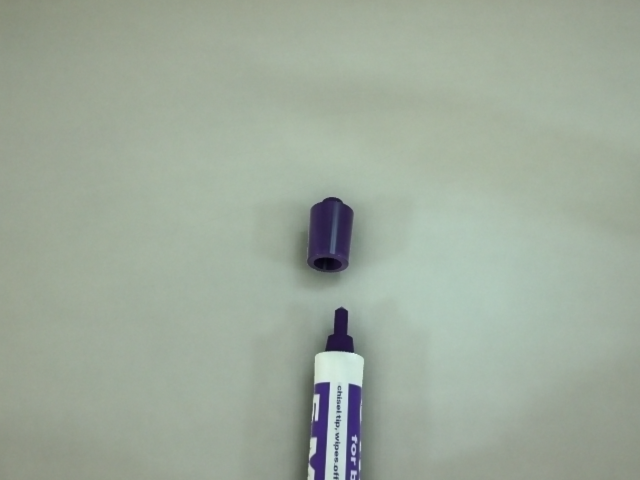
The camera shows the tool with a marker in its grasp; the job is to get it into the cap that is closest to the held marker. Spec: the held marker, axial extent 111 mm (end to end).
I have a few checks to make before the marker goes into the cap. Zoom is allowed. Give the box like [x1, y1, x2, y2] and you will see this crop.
[290, 220, 480, 410]
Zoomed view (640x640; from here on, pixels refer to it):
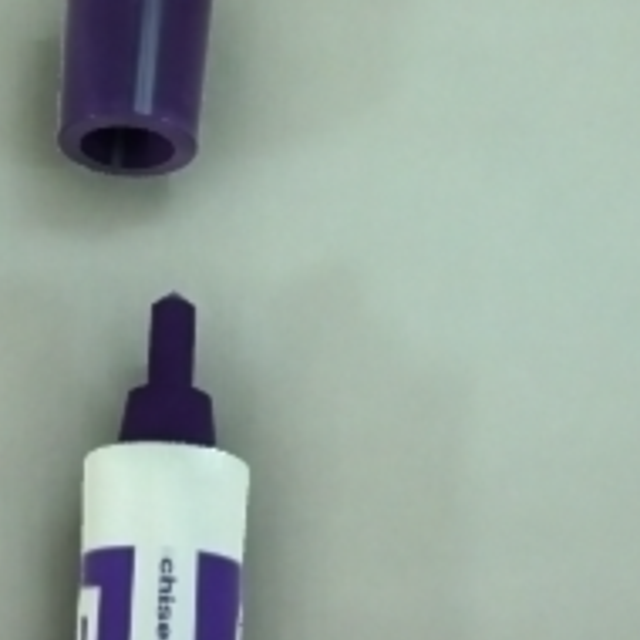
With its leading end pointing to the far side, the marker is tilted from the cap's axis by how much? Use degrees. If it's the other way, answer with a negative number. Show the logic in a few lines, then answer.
Leading end at (174, 290)
30 mm back along its center line: (161, 572)
If it were straight, that would be at (156, 571)
The difference has a component of 0.2 px to the far side
At about 1.92 px/mm, that's 0.2 / 1.92 = 0.1 mm
Its back end leans asin(0.1 / 30) = 0° that way
Answer: 0
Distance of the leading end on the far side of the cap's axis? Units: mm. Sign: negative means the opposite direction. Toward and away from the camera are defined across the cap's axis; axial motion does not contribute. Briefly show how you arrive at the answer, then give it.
Leading end at (174, 290), cap at (126, 148)
Gap along the axis ≈ 17.3 mm
Pushed straight in, it lands at (183, 149)
Its miss has a component of 2.7 px to the near side
Scale that way ≈ 3.8 px/mm
Offset = 2.7 / 3.8 = 0.7 mm
Answer: -0.7
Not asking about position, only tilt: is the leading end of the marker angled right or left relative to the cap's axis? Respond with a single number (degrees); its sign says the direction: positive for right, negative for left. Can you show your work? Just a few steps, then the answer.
Leading end at (174, 290)
30 mm back along its center line: (161, 572)
If it were straight, that would be at (156, 571)
The difference has a component of 4.5 px right
At about 9.97 px/mm, that's 4.5 / 9.97 = 0.5 mm
Its back end leans asin(0.5 / 30) = 1° that way, so its leading end points left
Answer: -1
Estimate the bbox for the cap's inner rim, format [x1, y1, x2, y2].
[79, 126, 174, 169]
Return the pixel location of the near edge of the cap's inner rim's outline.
(127, 126)
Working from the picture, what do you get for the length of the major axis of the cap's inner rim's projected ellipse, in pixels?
96 px
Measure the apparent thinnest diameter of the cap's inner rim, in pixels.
42 px
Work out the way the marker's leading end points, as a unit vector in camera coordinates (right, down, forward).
[0.07, -0.87, 0.49]
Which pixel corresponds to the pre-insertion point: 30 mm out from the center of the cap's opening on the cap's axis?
(106, 399)
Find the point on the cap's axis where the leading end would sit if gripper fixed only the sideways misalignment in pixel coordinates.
(115, 287)
